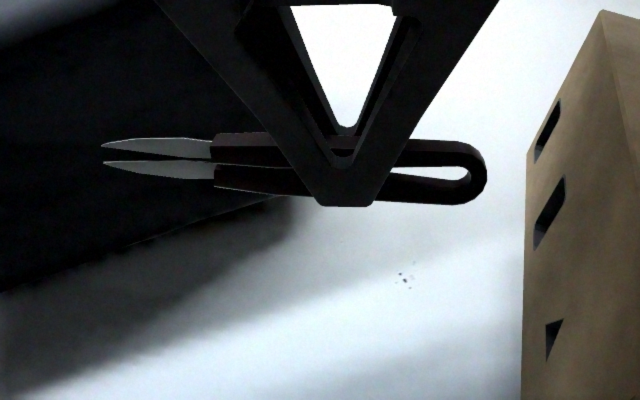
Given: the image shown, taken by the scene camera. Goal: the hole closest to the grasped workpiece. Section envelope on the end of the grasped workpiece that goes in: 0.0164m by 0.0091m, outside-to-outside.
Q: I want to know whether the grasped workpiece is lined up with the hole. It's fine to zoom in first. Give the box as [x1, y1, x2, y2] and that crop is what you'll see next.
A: [320, 60, 630, 370]
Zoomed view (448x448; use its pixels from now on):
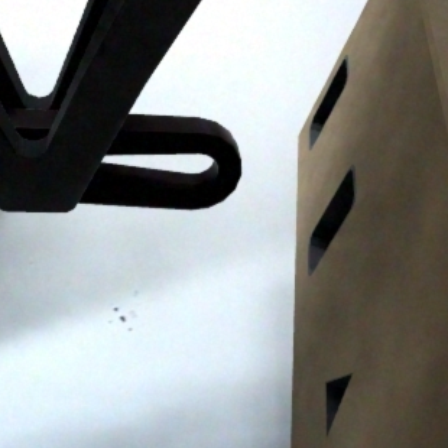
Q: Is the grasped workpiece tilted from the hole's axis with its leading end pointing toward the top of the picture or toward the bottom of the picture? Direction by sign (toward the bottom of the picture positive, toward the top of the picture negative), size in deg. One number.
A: -14.4
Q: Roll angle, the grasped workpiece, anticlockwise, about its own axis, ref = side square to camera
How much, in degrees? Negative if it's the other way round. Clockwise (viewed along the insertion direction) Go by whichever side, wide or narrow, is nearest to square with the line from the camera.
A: -29.6
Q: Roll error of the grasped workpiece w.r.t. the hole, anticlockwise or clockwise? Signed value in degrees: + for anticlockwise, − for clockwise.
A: 7.3
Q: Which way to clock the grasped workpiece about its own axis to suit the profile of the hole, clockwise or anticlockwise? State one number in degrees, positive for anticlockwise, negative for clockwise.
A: -7.3
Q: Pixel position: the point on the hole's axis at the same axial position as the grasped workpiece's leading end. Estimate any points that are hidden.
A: (231, 190)
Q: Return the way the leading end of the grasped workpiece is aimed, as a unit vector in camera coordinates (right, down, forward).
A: [0.99, 0.06, -0.10]
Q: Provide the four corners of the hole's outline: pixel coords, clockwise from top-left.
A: (352, 164), (354, 202), (309, 276), (309, 237)
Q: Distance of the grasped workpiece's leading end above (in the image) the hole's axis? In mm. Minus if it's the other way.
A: 4.6
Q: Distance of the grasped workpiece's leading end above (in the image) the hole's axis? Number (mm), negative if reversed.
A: 4.6
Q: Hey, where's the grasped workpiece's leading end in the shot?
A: (240, 166)
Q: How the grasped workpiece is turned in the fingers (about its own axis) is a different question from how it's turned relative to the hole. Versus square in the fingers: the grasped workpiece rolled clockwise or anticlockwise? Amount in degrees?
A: anticlockwise, 6.2°
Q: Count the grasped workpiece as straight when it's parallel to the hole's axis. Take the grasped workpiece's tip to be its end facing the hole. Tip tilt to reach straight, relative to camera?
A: 1.6° toward the camera.
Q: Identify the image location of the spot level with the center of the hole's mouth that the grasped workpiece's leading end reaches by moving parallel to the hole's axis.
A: (340, 197)
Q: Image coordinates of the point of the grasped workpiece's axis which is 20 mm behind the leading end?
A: (130, 160)
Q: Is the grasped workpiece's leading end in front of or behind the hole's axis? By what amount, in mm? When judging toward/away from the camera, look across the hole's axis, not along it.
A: in front, 0.6 mm
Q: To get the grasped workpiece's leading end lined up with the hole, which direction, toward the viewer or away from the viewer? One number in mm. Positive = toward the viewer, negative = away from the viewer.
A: -0.6
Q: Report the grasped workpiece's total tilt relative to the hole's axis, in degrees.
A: 14.5°
